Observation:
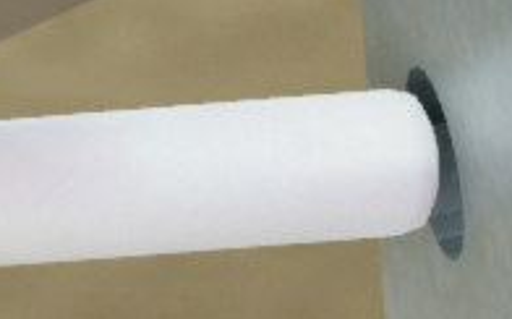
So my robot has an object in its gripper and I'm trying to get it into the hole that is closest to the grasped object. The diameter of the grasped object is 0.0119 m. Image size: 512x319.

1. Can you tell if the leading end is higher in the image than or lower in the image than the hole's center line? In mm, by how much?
0 mm
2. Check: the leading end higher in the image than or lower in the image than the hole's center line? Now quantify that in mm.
0 mm
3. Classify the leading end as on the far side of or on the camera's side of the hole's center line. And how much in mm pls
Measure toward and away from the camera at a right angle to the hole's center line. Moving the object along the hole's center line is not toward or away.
2 mm to the camera's side
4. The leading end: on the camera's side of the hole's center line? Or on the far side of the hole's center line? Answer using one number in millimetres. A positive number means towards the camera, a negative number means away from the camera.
2
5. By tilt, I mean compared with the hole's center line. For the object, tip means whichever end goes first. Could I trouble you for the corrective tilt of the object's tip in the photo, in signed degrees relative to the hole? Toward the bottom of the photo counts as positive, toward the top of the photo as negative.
-7°
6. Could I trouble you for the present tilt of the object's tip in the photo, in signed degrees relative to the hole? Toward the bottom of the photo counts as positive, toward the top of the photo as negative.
+7°
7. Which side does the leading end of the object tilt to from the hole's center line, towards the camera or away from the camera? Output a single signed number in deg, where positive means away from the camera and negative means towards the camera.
6
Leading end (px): [422, 160]
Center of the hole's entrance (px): [434, 163]
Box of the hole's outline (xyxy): [405, 67, 464, 260]
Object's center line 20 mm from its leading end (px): [188, 178]
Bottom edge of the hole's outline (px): [454, 262]
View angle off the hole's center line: 78°
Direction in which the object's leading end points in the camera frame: [0.96, -0.08, 0.27]
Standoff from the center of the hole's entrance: 1 mm
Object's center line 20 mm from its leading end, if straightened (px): [186, 208]
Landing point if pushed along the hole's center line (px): [438, 156]
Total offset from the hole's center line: 2 mm
